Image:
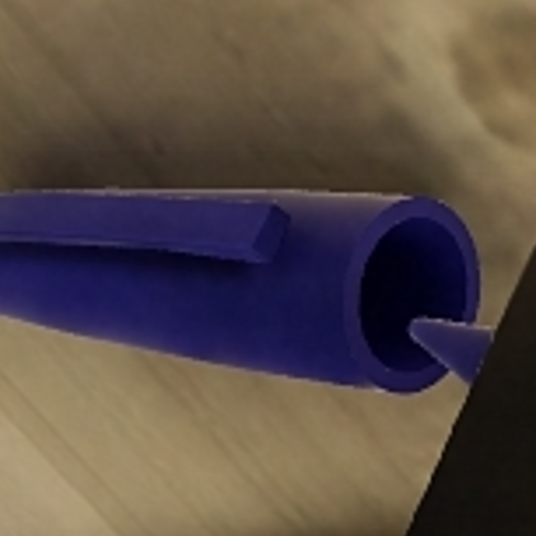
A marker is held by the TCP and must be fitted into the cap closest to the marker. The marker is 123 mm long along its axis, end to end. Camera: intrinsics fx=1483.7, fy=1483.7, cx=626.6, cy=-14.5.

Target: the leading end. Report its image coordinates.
(414, 326)
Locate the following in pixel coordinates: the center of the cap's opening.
(415, 294)
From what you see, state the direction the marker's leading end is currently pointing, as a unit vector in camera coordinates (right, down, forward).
[-0.73, -0.13, 0.67]
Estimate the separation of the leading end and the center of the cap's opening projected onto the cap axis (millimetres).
9.3 mm
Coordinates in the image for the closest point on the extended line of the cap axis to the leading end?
(533, 306)
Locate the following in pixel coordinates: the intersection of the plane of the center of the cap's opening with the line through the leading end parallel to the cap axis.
(293, 312)
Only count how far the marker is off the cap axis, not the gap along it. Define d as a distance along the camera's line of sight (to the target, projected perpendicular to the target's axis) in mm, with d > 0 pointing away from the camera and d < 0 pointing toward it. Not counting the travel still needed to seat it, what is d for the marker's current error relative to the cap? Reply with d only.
-9.4
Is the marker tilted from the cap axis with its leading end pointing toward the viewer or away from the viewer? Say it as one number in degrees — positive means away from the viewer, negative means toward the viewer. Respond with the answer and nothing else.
4
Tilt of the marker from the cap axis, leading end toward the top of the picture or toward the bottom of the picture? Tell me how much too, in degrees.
Up, 12°
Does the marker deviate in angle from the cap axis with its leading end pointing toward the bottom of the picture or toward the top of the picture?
Up
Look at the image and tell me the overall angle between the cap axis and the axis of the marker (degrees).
12°
